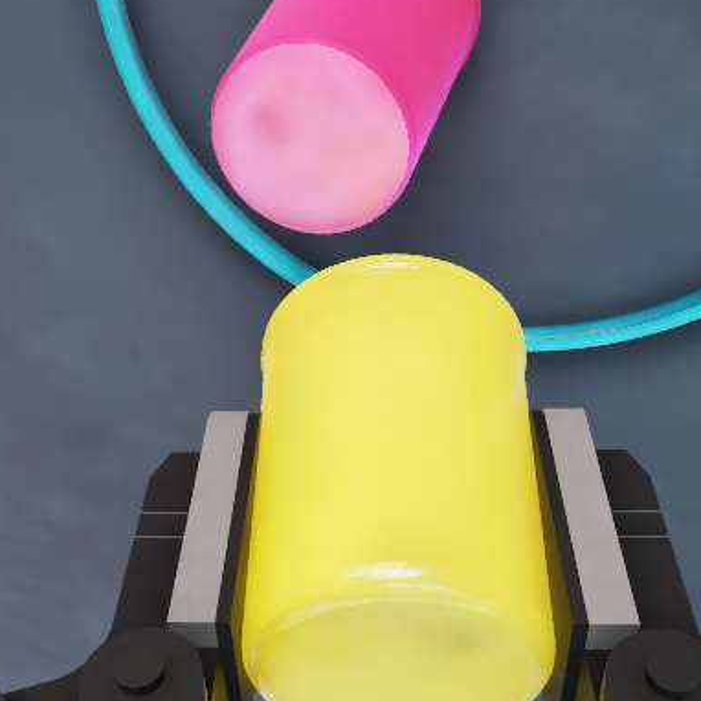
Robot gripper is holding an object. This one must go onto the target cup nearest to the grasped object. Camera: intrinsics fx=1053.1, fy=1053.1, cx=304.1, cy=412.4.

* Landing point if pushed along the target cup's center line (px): [400, 334]

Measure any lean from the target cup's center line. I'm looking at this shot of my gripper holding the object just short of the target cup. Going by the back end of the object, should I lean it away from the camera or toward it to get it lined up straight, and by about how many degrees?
Toward the camera, 2°
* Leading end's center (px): [392, 358]

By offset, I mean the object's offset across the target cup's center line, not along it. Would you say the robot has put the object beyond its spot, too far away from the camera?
Yes

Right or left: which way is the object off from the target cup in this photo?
It's off to the right.
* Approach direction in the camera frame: [0.24, -0.62, 0.75]
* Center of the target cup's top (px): [307, 145]
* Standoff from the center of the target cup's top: 6.3 mm
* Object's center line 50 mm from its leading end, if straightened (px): [309, 628]
